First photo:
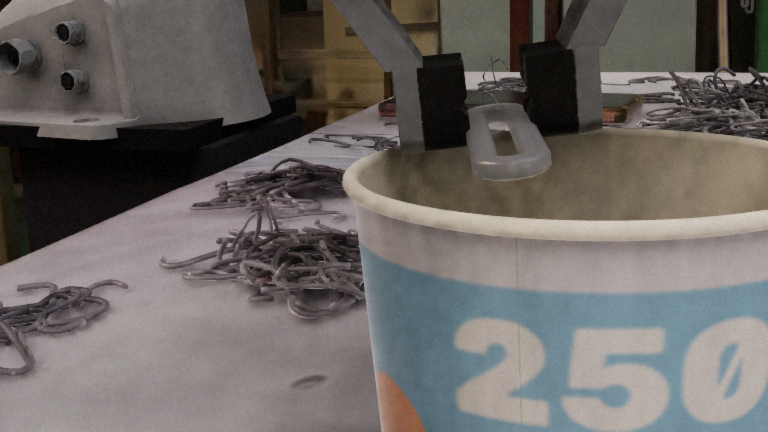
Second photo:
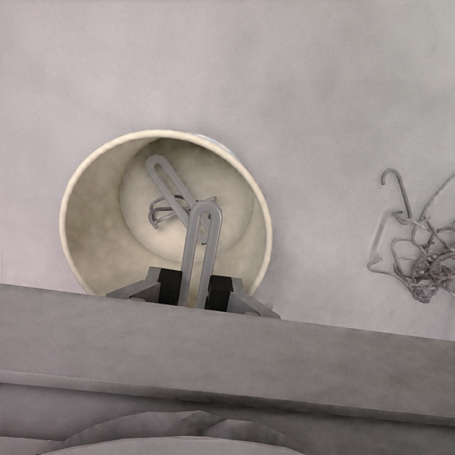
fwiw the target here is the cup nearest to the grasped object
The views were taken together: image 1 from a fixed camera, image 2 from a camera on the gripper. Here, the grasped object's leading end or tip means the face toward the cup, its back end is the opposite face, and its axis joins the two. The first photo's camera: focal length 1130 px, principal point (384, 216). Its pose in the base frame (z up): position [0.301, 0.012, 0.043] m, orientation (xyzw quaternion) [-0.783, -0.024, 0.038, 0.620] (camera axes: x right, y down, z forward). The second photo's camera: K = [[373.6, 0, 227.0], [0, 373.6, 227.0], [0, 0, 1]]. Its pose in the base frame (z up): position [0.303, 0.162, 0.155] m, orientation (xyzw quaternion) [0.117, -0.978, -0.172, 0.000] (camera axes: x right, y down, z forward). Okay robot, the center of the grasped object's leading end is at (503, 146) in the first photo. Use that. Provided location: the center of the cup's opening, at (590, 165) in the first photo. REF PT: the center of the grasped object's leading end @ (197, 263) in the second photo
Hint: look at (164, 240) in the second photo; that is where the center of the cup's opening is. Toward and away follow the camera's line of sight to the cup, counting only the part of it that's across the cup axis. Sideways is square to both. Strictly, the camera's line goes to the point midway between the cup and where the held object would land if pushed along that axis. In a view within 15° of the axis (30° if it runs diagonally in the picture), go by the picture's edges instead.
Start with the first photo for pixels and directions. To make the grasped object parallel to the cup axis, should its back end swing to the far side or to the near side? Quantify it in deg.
far side, 2°
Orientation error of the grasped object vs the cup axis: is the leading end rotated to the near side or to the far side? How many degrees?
far side, 2°
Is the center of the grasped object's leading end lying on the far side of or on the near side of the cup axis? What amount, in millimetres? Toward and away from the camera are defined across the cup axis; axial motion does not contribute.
far side, 5 mm
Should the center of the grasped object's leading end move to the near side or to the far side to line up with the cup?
near side
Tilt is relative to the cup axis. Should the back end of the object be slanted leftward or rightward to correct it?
It should be slanted rightward.
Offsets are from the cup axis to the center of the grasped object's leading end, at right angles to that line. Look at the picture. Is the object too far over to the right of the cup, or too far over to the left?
left
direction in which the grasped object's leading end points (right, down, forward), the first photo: [0.12, 0.96, 0.25]
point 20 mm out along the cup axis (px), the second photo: (154, 259)
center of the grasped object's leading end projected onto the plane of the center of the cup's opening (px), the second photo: (198, 260)
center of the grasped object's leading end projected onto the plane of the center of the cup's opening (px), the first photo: (503, 161)
